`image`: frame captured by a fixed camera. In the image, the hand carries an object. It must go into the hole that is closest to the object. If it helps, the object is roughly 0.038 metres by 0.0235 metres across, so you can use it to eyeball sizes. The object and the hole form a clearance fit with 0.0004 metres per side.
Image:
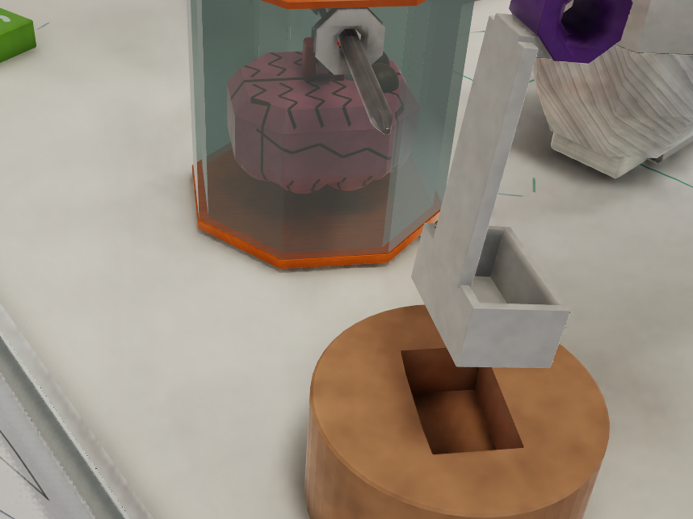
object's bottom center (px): [476, 320]
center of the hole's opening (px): [458, 396]
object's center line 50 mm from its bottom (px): [533, 127]
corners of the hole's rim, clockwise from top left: [398, 350], [482, 345], [524, 447], [430, 454]
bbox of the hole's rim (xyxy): [398, 345, 524, 454]
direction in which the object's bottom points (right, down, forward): [-0.14, 0.84, 0.53]
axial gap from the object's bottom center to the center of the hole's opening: 32.4 mm
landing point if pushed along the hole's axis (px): [458, 414]
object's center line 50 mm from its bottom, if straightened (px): [512, 138]

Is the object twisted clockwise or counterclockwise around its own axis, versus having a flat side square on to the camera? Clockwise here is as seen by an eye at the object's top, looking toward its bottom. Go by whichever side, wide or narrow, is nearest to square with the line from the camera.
counterclockwise

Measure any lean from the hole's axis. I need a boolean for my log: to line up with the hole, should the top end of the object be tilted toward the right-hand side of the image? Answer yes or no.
no

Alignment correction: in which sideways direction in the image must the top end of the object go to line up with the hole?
Left

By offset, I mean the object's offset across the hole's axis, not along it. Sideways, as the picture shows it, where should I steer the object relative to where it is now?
Further left

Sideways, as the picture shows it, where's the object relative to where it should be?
Too far right

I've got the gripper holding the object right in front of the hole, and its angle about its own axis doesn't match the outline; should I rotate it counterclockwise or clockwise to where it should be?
Rotate it 2° clockwise.

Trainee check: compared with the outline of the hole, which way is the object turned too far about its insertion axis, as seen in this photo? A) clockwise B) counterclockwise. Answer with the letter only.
B

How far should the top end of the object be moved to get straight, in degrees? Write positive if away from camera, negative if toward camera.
-9°

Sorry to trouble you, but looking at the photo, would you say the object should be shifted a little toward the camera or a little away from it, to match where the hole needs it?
away

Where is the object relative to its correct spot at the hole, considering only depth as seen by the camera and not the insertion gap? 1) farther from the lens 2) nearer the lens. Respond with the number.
2
